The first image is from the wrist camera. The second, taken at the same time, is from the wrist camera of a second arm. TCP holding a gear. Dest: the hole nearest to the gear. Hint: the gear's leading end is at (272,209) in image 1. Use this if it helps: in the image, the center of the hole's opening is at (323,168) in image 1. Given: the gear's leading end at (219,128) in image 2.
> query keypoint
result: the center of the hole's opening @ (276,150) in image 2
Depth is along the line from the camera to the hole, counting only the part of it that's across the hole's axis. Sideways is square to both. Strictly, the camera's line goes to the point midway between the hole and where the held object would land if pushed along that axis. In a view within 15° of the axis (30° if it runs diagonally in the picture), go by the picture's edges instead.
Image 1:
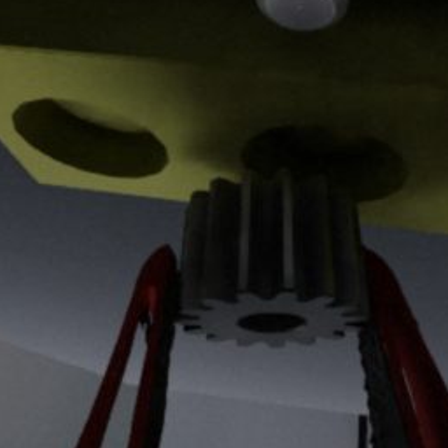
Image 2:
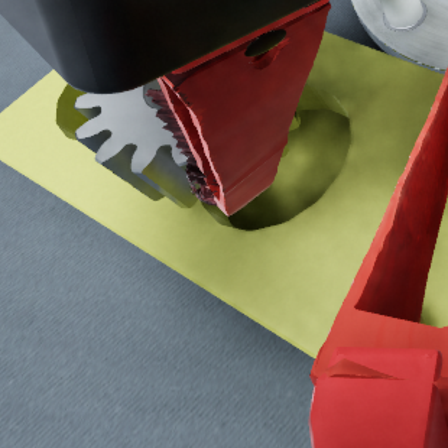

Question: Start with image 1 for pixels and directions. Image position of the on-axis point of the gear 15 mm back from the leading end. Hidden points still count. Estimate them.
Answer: (272,272)
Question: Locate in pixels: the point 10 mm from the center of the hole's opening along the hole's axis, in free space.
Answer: (319,206)
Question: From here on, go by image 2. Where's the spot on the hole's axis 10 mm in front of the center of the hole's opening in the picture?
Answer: (261,135)
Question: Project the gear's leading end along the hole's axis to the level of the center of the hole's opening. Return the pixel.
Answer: (238,145)
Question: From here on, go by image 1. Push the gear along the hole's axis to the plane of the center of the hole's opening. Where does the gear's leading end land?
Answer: (278,168)
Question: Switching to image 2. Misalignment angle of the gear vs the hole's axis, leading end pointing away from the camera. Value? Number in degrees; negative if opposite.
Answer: 8
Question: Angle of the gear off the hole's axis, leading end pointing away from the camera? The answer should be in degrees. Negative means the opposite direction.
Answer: 8
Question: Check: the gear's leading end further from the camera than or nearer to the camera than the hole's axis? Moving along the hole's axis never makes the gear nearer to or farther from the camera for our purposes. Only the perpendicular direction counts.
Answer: further
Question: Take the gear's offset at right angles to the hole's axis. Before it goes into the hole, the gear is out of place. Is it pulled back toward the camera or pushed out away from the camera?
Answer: Pushed out
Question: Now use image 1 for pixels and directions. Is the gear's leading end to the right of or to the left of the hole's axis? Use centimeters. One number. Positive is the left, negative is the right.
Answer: 1.2
